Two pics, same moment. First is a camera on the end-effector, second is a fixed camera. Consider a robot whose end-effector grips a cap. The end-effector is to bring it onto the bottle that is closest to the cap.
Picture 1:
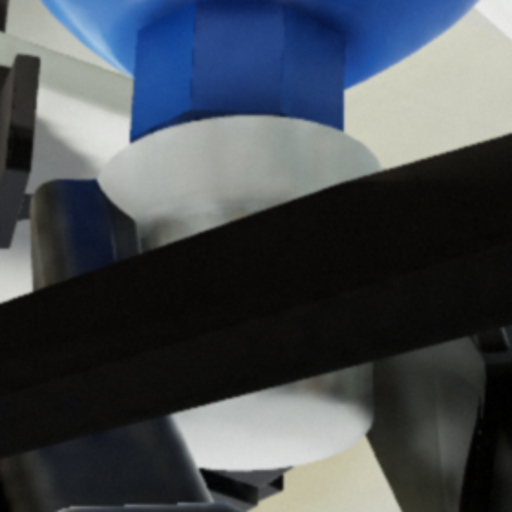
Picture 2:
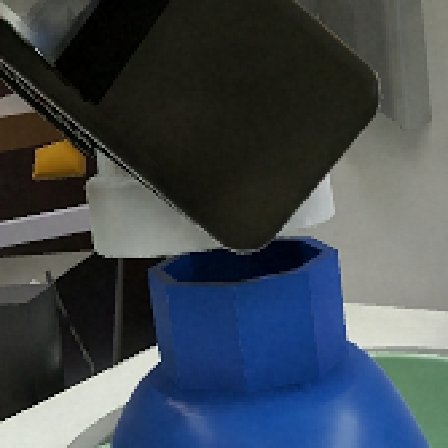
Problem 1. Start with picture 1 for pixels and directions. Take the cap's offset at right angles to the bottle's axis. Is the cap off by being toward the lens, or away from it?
Toward the lens, 2 mm.
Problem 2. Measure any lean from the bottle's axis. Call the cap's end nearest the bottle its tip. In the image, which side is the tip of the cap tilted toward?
Left
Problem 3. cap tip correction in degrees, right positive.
6
